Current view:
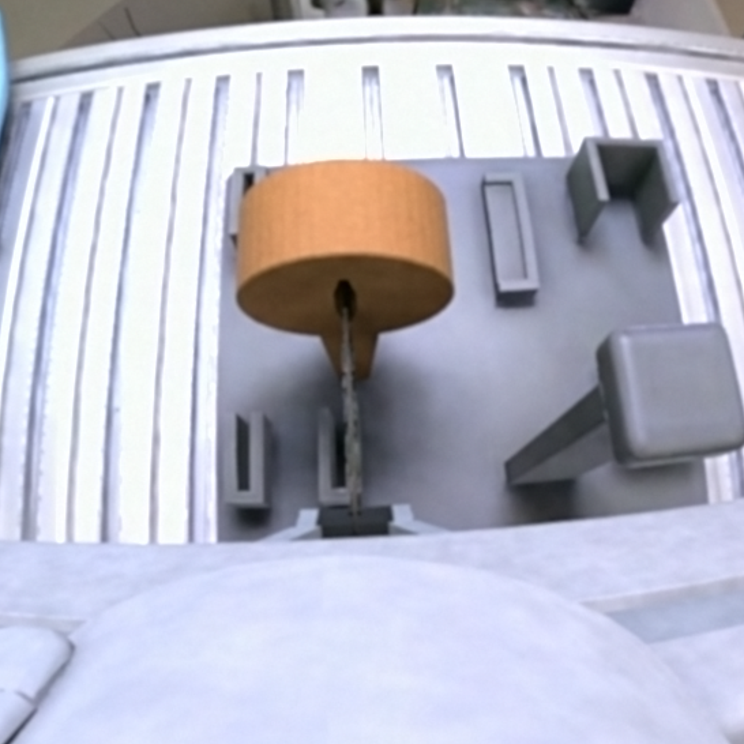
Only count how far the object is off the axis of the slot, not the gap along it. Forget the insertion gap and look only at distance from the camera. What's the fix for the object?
Move it toward the camera.
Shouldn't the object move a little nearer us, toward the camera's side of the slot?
Yes
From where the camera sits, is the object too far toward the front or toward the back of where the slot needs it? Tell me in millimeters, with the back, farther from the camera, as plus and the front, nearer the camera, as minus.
+14.9 mm
